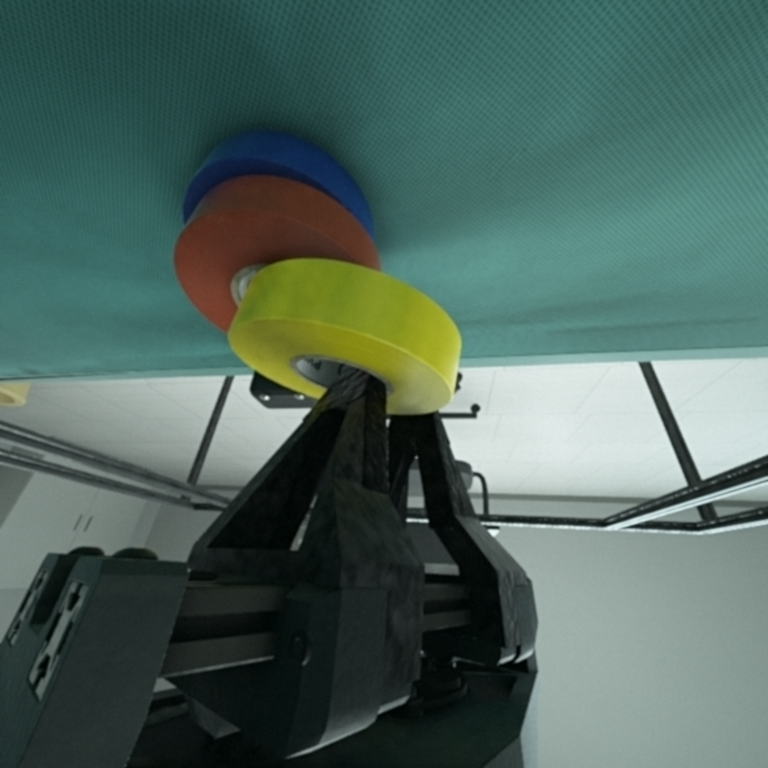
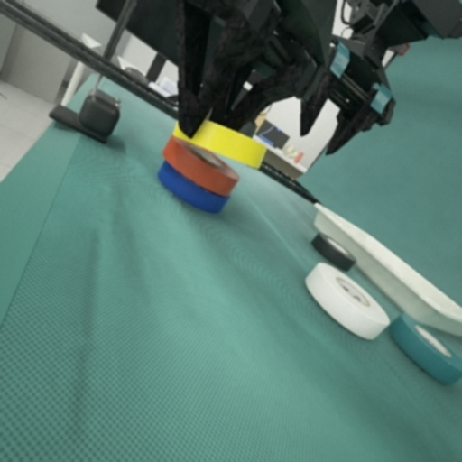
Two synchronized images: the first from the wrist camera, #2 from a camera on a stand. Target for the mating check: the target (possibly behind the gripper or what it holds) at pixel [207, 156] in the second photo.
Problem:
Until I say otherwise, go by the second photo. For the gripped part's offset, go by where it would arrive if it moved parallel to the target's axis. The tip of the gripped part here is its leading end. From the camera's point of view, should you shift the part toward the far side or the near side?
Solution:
The far side
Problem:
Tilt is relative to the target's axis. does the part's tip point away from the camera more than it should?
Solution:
no
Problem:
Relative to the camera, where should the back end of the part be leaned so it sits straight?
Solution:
Toward the camera
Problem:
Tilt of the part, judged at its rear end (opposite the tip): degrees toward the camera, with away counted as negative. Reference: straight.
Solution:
-7°
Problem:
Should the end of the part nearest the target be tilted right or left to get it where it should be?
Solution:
left
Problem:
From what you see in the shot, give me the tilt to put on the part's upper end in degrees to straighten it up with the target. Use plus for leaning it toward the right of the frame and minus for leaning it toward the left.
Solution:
12°
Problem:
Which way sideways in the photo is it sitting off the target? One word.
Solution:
right
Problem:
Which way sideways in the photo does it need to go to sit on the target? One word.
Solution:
left
